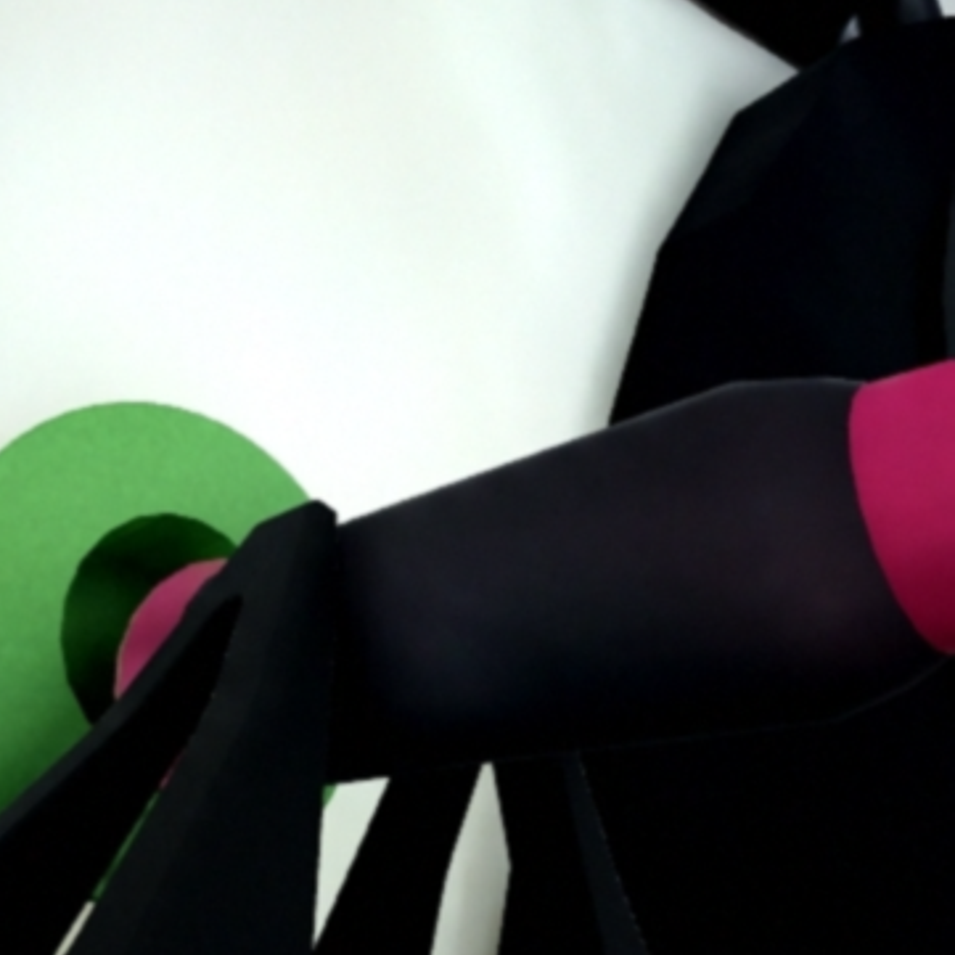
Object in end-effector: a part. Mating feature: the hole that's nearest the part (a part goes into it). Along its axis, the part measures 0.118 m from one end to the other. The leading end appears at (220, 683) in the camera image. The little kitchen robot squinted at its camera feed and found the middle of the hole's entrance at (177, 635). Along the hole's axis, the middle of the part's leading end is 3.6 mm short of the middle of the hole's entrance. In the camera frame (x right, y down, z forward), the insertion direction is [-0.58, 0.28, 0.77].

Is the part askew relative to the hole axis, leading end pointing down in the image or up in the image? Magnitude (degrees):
0 deg
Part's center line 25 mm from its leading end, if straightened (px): (311, 667)
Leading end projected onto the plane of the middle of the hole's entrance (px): (209, 685)
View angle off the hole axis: 30 deg
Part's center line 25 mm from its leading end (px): (311, 667)
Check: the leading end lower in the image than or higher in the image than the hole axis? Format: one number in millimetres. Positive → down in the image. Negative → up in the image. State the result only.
10
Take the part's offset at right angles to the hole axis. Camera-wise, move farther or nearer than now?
Nearer
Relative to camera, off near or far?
Far
